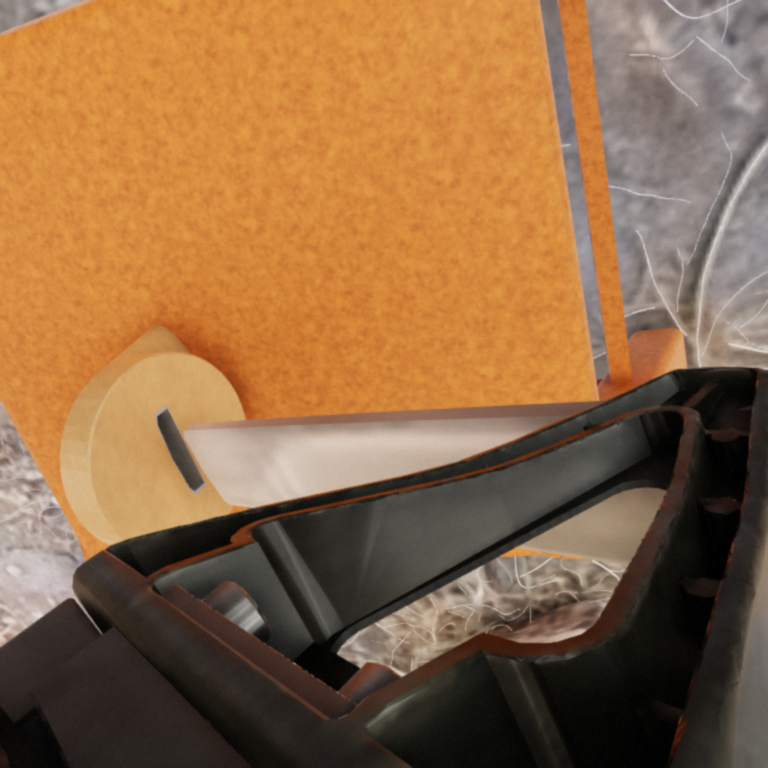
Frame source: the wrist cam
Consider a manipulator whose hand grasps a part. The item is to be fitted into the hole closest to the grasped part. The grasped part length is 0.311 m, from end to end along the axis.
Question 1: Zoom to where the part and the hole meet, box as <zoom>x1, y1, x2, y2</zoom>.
<zoom>60, 270, 520, 730</zoom>
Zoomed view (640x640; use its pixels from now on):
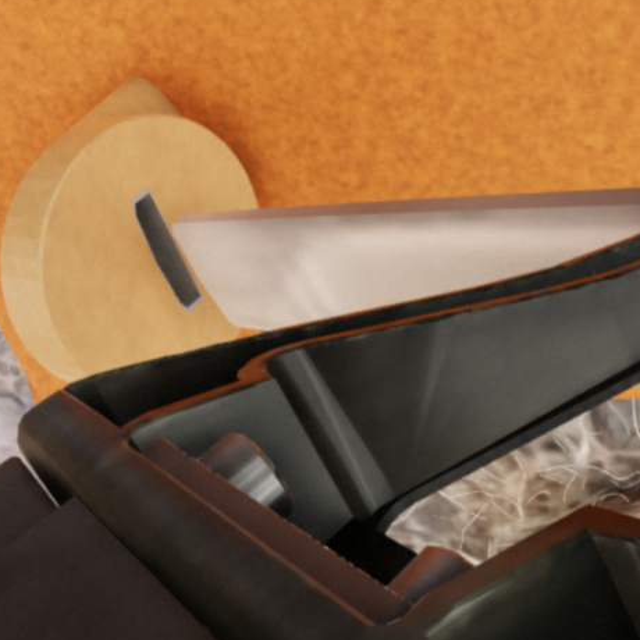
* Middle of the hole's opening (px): (166, 253)
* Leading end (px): (208, 273)
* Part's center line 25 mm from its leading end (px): (263, 276)
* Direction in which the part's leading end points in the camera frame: [-0.65, 0.06, 0.76]
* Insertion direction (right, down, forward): [-0.85, 0.01, 0.53]
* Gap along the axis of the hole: 14 mm
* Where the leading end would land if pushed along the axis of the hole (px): (165, 269)
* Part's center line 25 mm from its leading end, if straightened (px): (292, 279)
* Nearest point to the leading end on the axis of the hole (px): (209, 256)
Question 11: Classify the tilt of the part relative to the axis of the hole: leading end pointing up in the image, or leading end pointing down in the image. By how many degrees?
0 deg
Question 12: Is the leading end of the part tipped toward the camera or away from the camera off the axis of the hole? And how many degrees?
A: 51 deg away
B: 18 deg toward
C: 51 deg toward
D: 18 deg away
D
